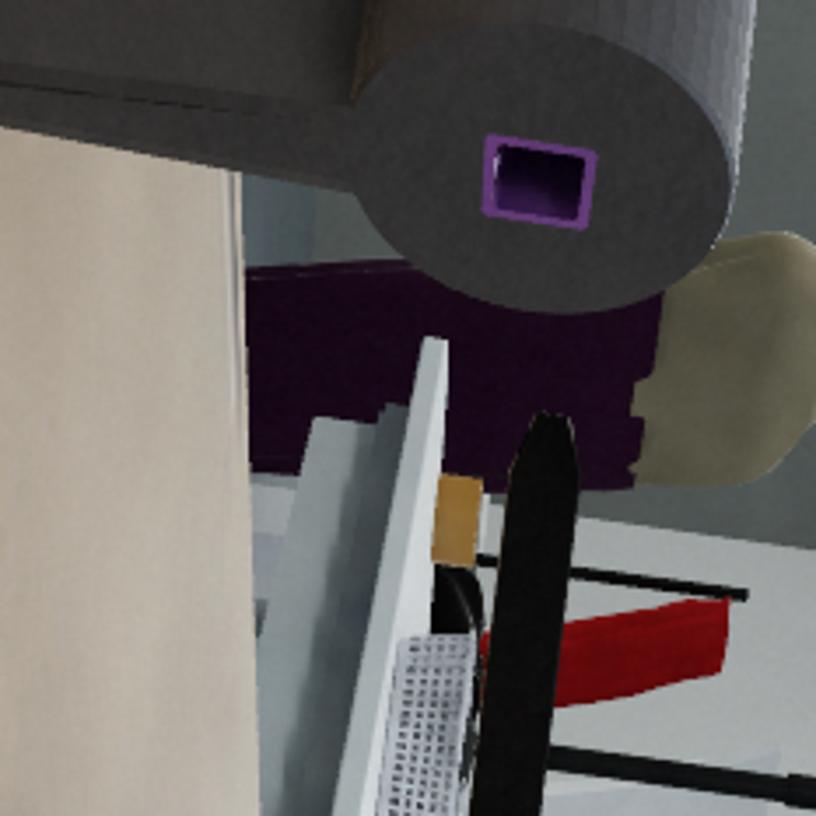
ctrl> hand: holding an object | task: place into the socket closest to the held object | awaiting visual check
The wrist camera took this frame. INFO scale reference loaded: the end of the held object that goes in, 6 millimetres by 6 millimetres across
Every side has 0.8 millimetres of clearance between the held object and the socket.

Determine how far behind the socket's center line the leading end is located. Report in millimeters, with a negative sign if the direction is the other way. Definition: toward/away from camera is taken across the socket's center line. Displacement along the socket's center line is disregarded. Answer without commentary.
-1.7
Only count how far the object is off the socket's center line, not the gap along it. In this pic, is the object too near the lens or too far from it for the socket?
Too near
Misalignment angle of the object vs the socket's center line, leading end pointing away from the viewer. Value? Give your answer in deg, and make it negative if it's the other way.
-4
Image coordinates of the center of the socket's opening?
(538, 183)
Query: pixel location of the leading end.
(552, 420)
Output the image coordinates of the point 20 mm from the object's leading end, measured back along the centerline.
(524, 655)
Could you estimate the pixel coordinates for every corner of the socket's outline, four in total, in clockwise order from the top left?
(496, 143), (585, 157), (577, 221), (492, 208)
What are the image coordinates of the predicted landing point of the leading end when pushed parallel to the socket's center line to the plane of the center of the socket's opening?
(581, 175)
